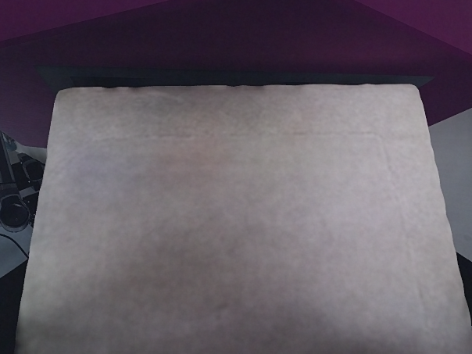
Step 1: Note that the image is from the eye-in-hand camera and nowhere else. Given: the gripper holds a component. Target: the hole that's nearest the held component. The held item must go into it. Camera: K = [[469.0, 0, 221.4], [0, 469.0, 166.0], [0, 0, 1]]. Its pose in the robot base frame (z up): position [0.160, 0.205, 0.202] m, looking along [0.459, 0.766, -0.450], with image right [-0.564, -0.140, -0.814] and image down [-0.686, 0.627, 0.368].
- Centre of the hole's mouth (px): (221, 122)
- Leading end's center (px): (233, 161)
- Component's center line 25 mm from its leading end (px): (236, 243)
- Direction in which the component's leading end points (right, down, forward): [-0.02, -0.91, 0.42]
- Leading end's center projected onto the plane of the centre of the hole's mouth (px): (232, 112)
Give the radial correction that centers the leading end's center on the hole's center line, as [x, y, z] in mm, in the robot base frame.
[6.1, 10.6, -1.6]
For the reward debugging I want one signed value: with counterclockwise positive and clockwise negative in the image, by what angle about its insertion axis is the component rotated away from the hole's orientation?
6.8°
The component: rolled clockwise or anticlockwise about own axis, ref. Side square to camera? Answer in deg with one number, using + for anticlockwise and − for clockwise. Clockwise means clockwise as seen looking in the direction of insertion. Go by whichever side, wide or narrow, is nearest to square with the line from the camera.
-1.9
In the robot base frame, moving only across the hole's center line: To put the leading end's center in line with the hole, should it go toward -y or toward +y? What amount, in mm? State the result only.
11 mm +y
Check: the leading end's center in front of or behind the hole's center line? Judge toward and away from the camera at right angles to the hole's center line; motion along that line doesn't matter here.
In front
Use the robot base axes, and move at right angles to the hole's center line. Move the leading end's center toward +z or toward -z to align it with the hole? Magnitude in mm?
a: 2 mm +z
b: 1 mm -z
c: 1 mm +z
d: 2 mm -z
d
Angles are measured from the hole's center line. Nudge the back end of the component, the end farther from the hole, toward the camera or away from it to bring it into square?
Away from it
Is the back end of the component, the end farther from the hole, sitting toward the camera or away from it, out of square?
Toward the camera
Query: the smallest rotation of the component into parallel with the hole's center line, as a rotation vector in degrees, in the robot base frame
[-9, -2, -13]
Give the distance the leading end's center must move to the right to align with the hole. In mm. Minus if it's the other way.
-4
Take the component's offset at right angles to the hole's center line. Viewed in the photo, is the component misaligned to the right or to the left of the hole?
Right
